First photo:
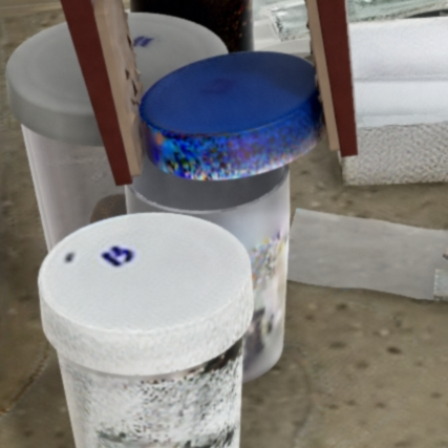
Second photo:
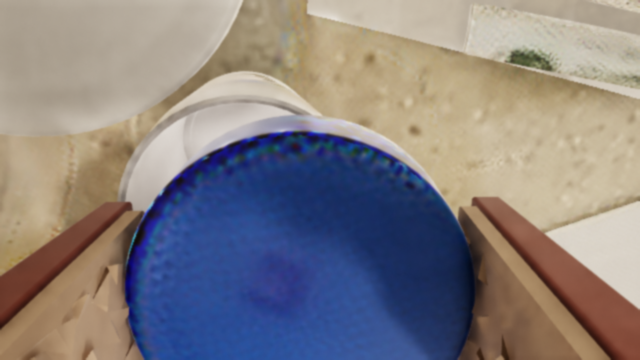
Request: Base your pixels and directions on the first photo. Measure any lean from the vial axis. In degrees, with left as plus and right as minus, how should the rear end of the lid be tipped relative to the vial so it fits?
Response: -7°

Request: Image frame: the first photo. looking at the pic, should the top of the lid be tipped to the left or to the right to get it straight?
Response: right

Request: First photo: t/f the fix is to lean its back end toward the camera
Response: true

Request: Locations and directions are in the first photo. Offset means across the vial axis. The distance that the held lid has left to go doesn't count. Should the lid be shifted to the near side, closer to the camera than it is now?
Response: No

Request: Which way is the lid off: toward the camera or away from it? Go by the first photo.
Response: Toward the camera, 3.4 mm.

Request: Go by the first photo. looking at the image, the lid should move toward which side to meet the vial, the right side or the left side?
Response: the left side
